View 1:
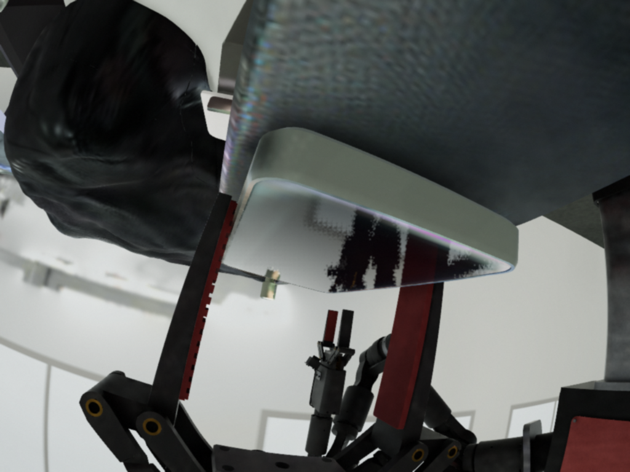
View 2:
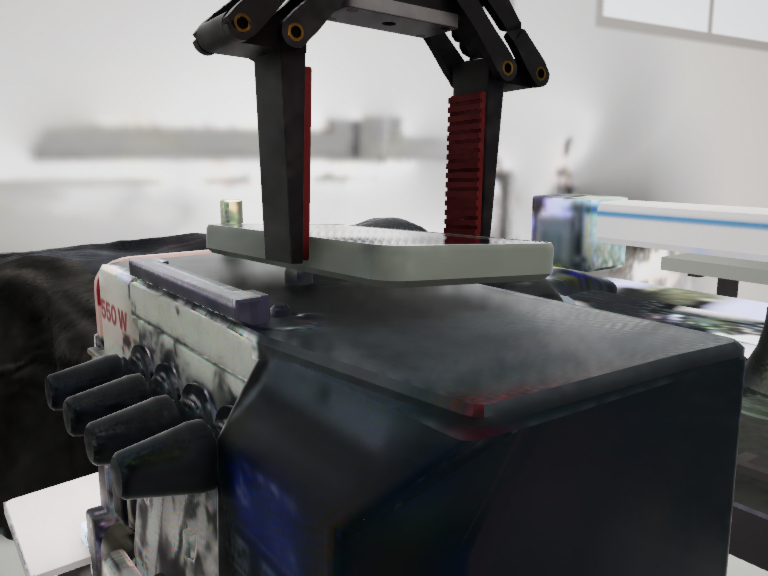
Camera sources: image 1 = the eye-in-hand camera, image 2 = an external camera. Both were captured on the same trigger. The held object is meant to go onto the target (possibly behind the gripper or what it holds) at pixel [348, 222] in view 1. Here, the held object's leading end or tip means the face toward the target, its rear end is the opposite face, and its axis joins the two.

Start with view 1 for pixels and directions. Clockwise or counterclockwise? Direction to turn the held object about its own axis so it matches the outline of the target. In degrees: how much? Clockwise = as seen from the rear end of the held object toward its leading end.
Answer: counterclockwise, 1°
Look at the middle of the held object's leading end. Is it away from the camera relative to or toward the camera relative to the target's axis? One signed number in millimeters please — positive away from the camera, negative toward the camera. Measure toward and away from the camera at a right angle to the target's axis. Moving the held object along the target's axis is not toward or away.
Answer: -0.3
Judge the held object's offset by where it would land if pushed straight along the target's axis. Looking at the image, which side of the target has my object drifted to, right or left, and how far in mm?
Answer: Left, 12.1 mm
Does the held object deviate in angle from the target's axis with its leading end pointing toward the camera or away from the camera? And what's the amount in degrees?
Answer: toward, 1°
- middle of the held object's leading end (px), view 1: x=319, y=239
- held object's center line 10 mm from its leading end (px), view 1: x=315, y=260
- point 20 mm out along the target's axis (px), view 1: x=343, y=263
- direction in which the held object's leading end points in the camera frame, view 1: [0.22, -0.94, 0.27]
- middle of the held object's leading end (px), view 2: x=356, y=263
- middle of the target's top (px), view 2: x=338, y=290
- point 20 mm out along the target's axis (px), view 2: x=338, y=244
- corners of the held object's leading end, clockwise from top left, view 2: x=203, y=251, x=339, y=248, x=559, y=279, x=386, y=289
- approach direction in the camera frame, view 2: [0.01, 0.98, 0.18]
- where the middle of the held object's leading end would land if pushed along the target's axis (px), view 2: x=357, y=286
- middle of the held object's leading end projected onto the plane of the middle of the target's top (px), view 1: x=323, y=218
